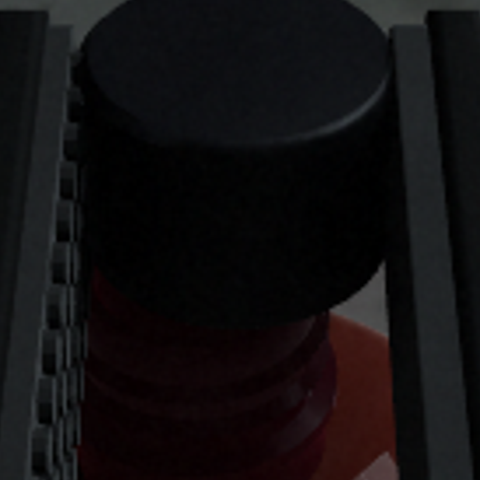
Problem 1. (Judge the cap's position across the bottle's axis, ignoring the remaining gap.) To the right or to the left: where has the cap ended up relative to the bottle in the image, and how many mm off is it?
To the right, 4.0 mm
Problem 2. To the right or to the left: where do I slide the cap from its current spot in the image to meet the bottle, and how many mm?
To the left, 4.0 mm
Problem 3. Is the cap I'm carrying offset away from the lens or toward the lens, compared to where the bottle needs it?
It's offset toward the lens.
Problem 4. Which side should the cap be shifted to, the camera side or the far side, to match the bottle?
The far side, 2.0 mm.
